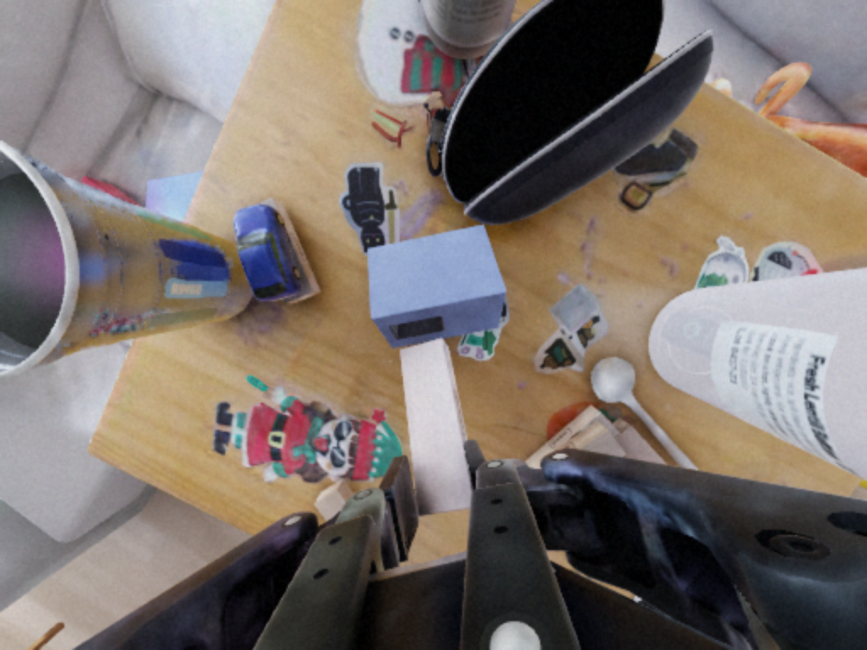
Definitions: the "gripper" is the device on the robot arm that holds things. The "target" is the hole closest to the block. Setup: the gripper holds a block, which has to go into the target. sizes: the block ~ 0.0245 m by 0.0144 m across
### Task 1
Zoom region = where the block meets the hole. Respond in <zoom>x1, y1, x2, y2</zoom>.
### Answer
<zoom>270, 260, 570, 560</zoom>
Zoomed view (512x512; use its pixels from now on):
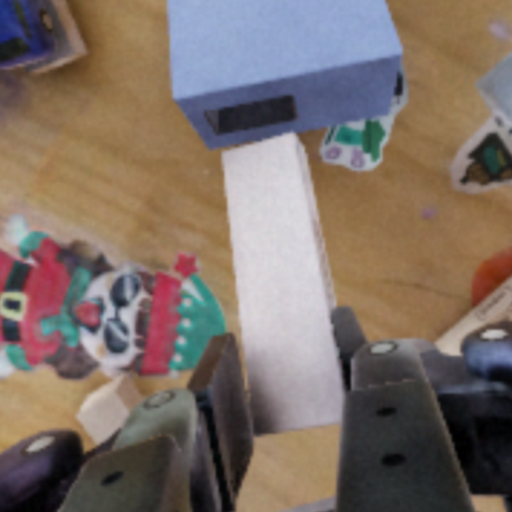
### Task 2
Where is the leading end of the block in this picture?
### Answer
(263, 149)
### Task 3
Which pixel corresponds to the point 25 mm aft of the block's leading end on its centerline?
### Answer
(275, 224)
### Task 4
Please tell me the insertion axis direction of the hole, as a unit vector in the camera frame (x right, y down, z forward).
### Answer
[-0.15, -0.87, 0.46]
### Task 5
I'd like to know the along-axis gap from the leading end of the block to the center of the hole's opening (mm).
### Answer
12 mm
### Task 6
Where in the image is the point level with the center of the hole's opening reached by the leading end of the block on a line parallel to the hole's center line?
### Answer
(259, 116)
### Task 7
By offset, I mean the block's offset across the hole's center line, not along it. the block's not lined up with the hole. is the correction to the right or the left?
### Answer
to the left
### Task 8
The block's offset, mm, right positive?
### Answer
2 mm
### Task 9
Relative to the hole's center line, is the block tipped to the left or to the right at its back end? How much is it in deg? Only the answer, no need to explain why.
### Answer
right, 0.4 degrees
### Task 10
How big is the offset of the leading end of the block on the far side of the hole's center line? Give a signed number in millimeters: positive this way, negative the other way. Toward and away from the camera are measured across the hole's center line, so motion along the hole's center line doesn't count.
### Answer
1
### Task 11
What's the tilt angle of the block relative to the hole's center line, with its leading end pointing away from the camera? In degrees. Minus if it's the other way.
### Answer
0.4
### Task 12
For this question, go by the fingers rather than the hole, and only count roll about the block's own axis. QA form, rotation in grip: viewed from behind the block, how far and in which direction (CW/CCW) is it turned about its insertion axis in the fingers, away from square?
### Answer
11.1° CCW
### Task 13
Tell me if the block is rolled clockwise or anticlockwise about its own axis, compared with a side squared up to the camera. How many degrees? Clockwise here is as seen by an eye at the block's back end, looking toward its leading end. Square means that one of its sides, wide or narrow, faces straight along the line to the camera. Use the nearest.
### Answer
anticlockwise, 15.0 degrees
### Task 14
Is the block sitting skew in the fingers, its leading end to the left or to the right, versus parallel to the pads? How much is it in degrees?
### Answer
right, 2.7 degrees
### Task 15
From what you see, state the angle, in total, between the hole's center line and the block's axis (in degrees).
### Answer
0.6 degrees
